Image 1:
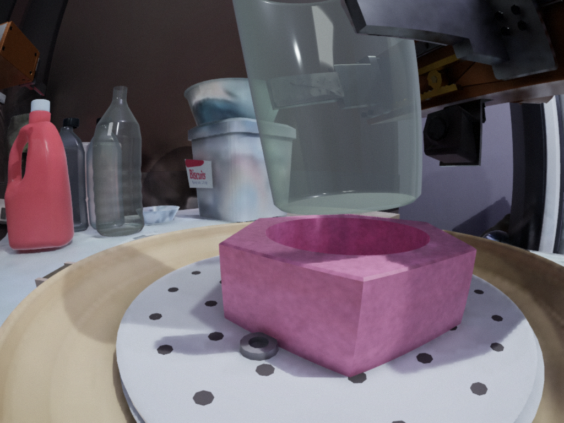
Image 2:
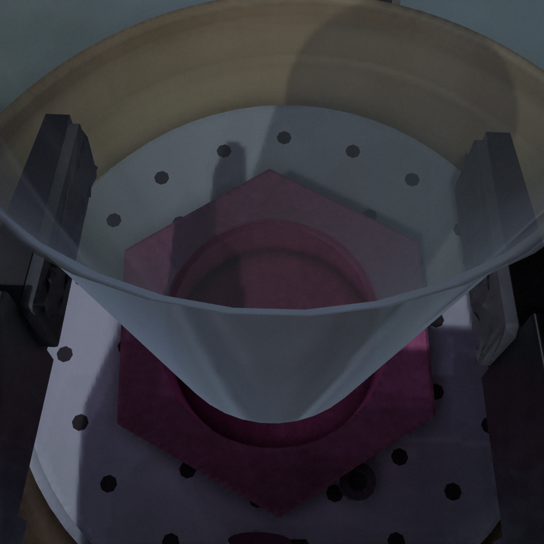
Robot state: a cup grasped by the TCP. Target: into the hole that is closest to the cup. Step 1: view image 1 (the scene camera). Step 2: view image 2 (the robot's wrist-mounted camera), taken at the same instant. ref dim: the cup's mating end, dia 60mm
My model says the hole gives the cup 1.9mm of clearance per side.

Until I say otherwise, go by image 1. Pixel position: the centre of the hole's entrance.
x=347, y=230

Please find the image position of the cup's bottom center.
x=347, y=201

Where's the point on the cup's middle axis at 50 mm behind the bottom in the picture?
x=333, y=73

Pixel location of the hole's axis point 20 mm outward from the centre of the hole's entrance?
x=349, y=179

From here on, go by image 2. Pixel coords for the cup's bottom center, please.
x=272, y=316

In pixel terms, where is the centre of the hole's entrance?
x=273, y=328

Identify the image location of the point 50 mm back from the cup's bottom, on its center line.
x=273, y=228

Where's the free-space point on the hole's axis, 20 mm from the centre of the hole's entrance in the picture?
x=272, y=311

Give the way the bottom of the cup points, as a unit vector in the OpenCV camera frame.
[0.00, 0.40, 0.92]

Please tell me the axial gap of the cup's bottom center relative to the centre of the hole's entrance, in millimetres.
11.4 mm

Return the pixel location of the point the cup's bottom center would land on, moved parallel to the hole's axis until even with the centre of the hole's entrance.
x=273, y=326

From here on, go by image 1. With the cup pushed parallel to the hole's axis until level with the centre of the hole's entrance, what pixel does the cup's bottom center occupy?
x=346, y=231

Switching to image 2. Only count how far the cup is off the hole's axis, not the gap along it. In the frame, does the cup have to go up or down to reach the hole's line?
It has to go down in the frame.

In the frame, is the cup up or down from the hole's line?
It's up from the line in the frame.

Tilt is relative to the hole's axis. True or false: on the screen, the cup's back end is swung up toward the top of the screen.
True

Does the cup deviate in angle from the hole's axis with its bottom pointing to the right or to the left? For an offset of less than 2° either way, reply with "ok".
ok

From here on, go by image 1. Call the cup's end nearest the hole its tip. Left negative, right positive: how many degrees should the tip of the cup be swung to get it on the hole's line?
-6°

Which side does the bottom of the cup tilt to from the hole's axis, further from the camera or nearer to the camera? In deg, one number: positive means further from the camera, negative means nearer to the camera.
+3

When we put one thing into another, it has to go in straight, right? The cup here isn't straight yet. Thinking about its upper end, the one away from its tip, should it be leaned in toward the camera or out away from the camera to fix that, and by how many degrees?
Out away from the camera, 3 degrees.

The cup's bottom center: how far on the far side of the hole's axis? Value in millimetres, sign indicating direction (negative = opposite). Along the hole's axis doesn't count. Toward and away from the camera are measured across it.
-0.4
